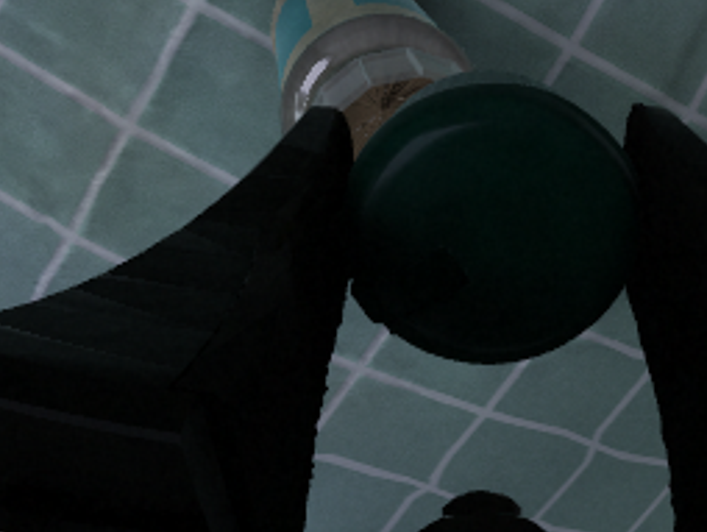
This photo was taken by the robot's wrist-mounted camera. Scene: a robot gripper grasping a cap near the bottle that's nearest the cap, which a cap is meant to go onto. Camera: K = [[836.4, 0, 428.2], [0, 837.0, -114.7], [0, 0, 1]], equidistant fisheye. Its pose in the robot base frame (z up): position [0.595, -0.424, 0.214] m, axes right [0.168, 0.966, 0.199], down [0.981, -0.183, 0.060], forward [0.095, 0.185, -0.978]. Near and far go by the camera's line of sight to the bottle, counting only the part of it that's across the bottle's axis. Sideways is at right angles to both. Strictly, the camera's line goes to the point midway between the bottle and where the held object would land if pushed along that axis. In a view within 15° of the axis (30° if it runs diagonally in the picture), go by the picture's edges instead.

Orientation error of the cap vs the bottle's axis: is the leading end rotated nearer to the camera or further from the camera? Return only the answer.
further
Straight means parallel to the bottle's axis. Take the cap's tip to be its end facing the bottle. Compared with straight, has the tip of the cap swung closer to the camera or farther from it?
farther
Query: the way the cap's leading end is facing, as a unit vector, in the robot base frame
[0.14, 0.24, -0.96]
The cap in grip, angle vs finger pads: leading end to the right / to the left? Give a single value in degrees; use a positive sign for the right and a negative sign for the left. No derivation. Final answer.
1.3
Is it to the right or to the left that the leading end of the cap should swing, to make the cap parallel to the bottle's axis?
left
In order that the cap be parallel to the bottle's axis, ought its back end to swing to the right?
yes
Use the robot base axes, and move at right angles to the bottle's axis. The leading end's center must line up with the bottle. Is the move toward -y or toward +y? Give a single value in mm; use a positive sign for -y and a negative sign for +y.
9.3
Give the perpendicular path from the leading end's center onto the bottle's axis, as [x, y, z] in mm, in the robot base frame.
[-1.3, -9.3, 0.0]
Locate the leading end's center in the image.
(486, 181)
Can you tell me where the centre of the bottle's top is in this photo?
(411, 167)
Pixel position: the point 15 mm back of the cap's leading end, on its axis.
(486, 217)
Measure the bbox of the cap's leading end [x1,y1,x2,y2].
[371, 69, 601, 284]
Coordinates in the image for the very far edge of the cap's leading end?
(535, 274)
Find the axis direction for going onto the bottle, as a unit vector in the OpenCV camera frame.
[-0.20, -0.06, 0.98]
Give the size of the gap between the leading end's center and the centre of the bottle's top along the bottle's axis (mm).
8.1 mm
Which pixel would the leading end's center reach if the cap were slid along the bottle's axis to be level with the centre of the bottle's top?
(472, 160)
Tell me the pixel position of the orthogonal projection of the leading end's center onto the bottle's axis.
(422, 188)
